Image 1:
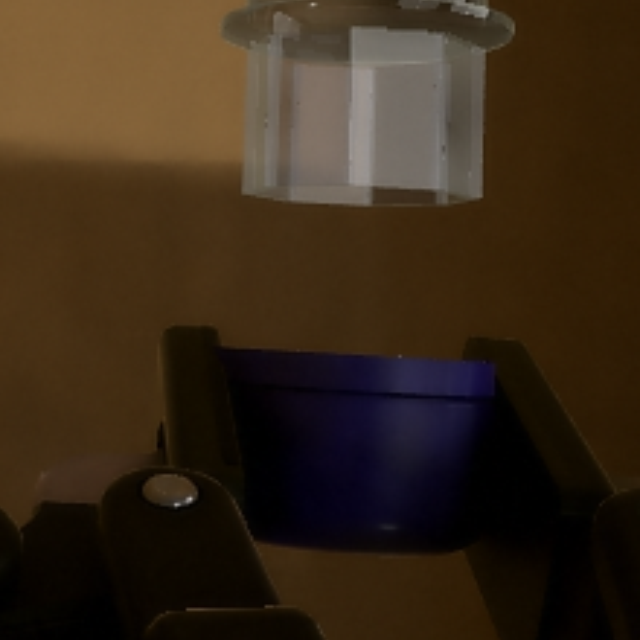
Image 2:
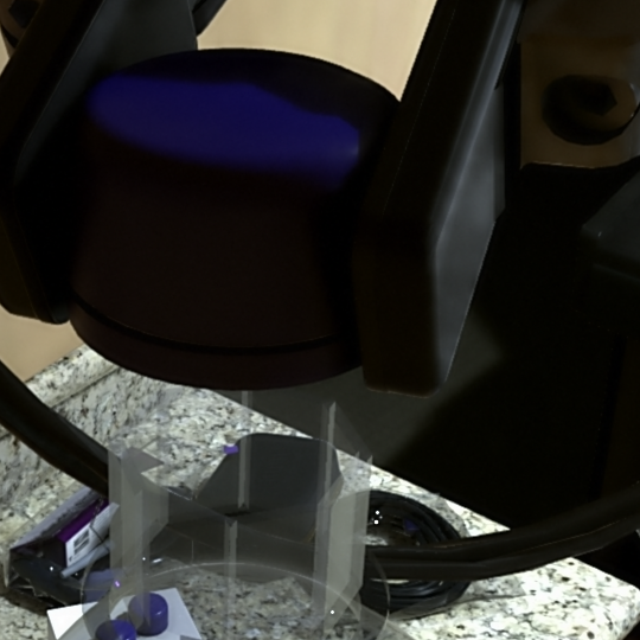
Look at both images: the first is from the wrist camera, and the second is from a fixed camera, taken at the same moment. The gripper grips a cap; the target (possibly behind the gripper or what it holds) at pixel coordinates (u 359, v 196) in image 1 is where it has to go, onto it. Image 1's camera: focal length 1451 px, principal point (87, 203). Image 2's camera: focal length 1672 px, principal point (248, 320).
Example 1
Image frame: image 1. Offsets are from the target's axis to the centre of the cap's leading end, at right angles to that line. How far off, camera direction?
2 mm too far from the camera.
